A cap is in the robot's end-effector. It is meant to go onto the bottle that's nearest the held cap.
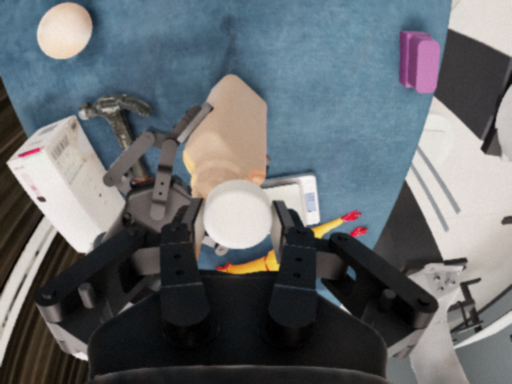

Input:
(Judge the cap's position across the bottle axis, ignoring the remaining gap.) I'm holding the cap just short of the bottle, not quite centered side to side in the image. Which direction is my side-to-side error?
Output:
Rightward.
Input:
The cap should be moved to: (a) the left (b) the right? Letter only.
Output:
a
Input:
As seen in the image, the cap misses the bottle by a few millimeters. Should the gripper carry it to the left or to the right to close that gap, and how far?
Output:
To the left, 13.5 mm
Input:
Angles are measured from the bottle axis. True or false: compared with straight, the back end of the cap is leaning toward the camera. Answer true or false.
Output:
true
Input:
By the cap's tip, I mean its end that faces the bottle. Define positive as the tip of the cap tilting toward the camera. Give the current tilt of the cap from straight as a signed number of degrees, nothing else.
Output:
-16
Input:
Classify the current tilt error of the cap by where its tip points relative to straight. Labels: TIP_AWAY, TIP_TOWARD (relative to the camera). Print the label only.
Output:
TIP_AWAY
